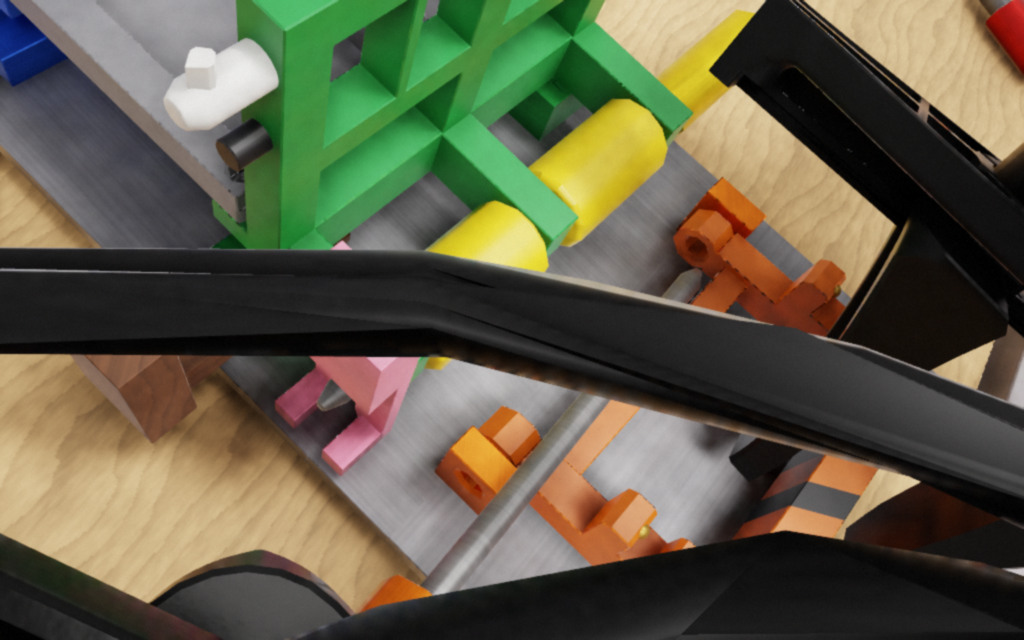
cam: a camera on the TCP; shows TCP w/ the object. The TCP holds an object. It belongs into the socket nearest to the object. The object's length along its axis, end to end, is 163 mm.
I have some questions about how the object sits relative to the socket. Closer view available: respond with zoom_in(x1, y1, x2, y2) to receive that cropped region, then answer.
zoom_in(640, 210, 780, 350)
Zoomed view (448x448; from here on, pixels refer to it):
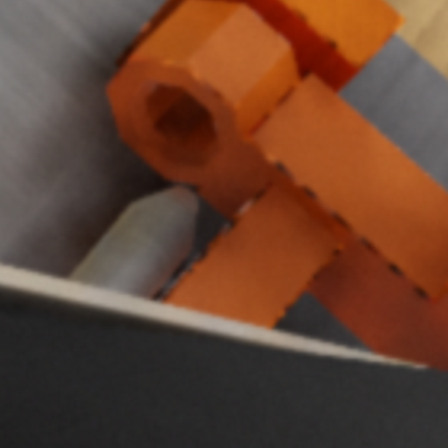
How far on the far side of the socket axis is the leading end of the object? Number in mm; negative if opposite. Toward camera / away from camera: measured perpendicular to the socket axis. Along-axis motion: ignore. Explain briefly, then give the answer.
Leading end at (184, 198), socket at (174, 123)
Gap along the axis ≈ 7.3 mm
Pushed straight in, it lands at (232, 146)
Its miss has a component of 22.0 px closer to the camera
Scale that way ≈ 7.77 px/mm
Offset = 22.0 / 7.77 = 2.8 mm
Answer: -2.8
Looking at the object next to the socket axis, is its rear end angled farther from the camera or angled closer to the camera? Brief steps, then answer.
If it were straight, the object would be seen about 52° from end-on
It's seen about 40° from end-on
Its rear end leans 52 - 40 = 12° closer to the camera, so its leading end points farther from the camera
Answer: Closer
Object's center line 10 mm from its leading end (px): (131, 262)
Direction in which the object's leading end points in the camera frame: [0.56, -0.54, 0.63]
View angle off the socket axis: 51 deg
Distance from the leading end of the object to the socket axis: 5.6 mm
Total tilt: 12 deg
